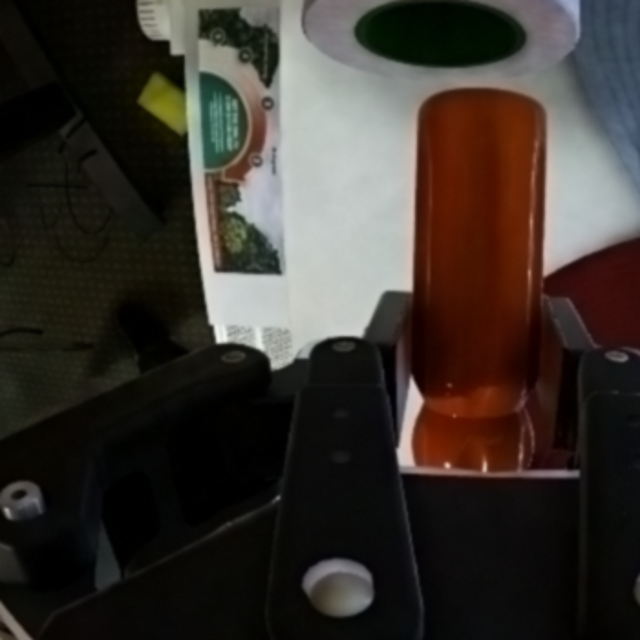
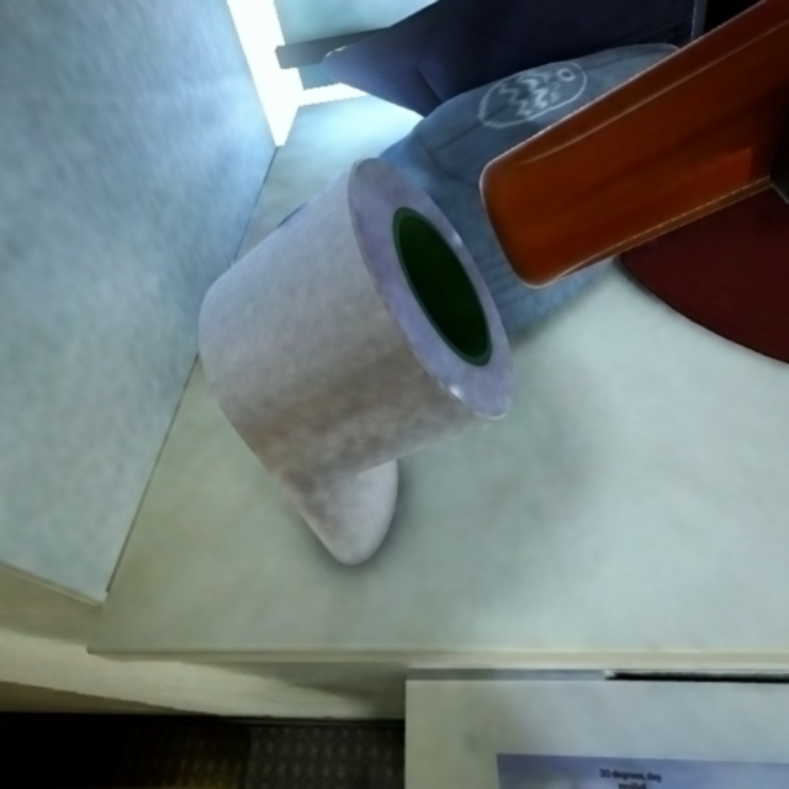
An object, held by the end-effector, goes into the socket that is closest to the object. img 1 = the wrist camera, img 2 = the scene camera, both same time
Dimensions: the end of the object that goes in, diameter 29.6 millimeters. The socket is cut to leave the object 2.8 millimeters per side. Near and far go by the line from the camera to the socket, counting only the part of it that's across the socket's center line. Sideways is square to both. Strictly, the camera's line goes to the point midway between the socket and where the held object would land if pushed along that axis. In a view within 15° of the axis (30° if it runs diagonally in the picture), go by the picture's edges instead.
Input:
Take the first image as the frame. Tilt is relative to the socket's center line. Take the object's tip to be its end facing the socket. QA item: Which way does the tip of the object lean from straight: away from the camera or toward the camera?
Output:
The tip leans 6° toward the camera.

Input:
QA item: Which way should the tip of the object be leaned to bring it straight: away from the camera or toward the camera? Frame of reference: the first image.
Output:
The tip should be leaned 6° away from the camera.

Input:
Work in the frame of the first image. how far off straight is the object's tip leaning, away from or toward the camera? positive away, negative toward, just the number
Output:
-6°

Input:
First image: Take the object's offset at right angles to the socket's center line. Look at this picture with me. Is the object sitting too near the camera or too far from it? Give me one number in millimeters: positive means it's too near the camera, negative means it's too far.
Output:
-4 mm

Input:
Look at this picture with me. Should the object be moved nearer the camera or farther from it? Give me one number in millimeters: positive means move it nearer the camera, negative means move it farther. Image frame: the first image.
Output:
+4 mm

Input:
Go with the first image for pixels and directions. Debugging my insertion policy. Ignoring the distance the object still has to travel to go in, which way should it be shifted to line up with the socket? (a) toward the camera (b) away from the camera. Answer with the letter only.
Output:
a

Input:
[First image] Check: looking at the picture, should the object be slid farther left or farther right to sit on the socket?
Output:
Farther left

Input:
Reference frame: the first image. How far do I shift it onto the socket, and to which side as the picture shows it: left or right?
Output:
10 mm to the left
